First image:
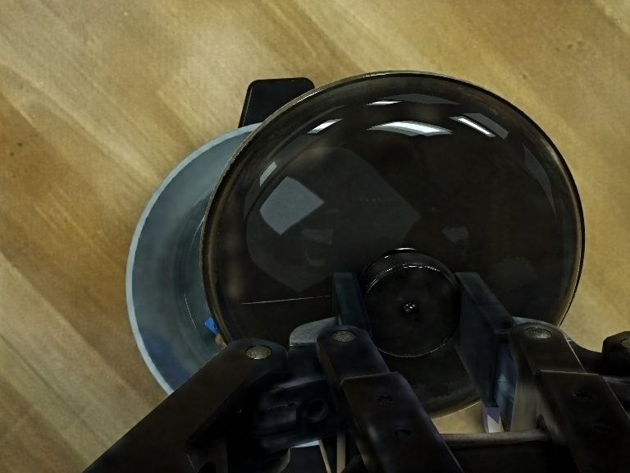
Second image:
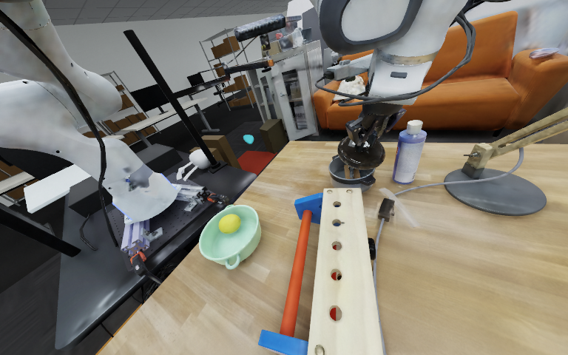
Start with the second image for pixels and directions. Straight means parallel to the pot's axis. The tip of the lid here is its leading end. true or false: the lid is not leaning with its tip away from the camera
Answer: false
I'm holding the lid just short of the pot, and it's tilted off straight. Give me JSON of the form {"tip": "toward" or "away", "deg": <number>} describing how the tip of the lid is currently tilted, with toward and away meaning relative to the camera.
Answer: {"tip": "away", "deg": 19}
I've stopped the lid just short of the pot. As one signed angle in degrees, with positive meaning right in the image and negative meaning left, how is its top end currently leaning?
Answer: 14°
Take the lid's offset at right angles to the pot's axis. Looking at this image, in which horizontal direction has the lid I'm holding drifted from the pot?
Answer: To the right.
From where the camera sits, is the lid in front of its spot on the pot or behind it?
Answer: behind
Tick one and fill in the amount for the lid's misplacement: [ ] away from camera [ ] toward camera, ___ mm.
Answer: Away from camera, 26 mm
